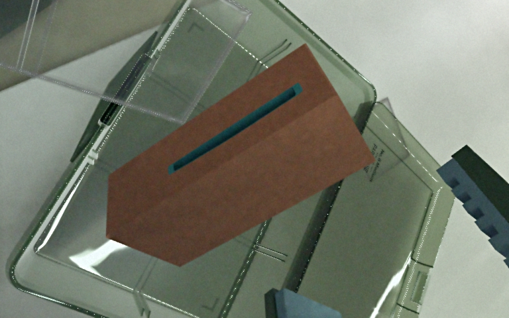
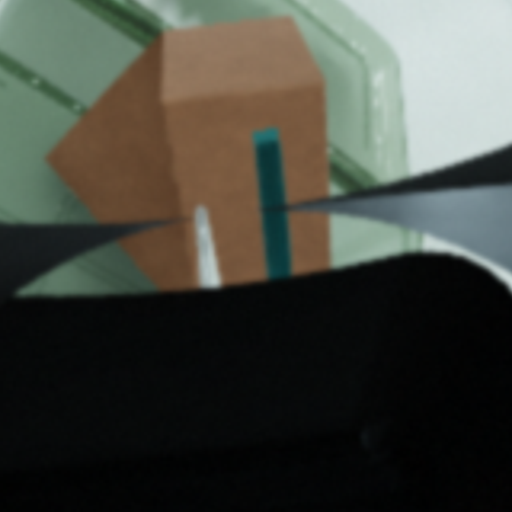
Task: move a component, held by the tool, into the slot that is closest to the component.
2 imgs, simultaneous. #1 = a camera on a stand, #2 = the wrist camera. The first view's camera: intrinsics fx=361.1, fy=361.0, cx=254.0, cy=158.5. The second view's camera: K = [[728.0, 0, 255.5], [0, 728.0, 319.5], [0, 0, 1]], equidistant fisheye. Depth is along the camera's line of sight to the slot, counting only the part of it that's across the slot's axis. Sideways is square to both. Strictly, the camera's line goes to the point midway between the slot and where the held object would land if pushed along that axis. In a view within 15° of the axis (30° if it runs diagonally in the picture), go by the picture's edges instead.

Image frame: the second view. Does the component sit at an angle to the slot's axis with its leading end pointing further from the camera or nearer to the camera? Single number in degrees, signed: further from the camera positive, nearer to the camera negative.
-24.3
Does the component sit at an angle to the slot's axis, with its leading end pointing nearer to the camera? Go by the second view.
Yes
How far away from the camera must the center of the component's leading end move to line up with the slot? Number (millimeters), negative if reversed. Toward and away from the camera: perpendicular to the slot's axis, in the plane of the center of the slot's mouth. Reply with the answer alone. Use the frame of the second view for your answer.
6.8
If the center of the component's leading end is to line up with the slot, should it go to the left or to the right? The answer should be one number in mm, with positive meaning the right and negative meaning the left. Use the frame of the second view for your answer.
14.0
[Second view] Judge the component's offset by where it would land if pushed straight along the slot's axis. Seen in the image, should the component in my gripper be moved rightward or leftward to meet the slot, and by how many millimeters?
Rightward, 14.0 mm
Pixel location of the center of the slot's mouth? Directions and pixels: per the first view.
[230, 132]
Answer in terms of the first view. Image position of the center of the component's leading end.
[215, 74]
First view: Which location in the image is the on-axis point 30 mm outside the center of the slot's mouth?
[175, 79]
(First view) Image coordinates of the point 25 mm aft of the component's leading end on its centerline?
[146, 46]
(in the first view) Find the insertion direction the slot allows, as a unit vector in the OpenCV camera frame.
[0.51, 0.47, 0.72]
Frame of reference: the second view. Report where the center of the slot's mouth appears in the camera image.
[277, 250]
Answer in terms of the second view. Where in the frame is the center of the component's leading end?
[213, 276]
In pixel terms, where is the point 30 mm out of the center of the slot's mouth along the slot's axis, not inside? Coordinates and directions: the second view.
[297, 343]
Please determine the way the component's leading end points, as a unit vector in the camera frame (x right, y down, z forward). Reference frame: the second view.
[-0.13, -0.90, 0.41]
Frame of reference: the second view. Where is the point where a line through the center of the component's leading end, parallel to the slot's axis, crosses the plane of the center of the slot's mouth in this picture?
[209, 235]
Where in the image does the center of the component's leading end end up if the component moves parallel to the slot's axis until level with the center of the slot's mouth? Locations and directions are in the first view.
[237, 98]
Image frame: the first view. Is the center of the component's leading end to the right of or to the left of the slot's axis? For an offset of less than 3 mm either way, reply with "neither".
Right
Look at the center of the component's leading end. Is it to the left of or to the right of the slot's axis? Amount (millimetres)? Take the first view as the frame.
10.4 mm right
